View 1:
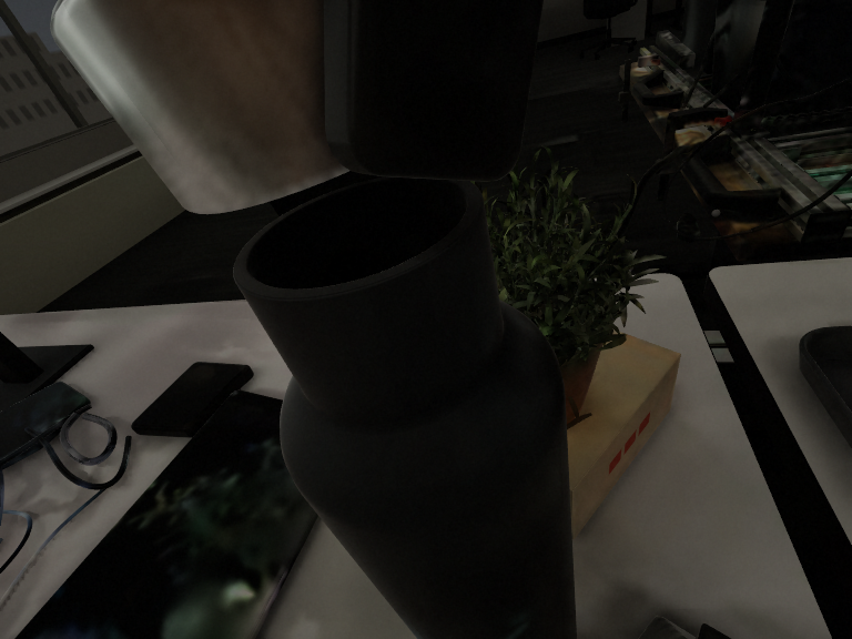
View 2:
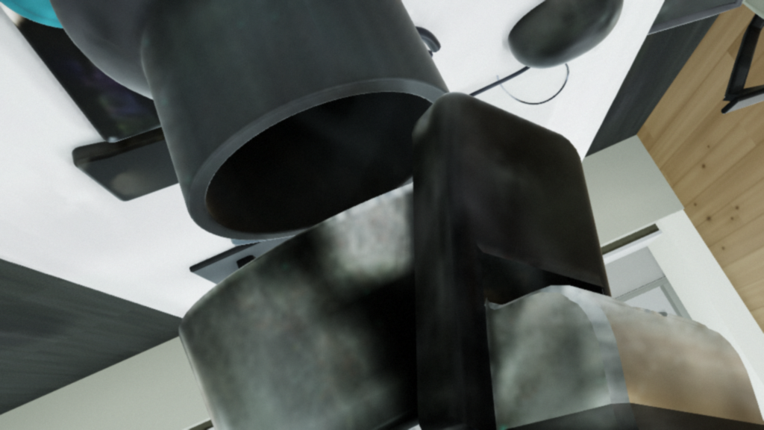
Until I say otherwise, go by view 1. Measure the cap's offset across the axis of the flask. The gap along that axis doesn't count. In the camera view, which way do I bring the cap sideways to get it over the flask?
To the left

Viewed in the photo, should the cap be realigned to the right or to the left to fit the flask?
Left

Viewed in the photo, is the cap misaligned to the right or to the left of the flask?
Right

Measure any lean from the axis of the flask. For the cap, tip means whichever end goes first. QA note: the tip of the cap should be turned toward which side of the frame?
Left

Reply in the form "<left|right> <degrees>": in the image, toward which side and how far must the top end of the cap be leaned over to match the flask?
right 7

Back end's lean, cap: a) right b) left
b
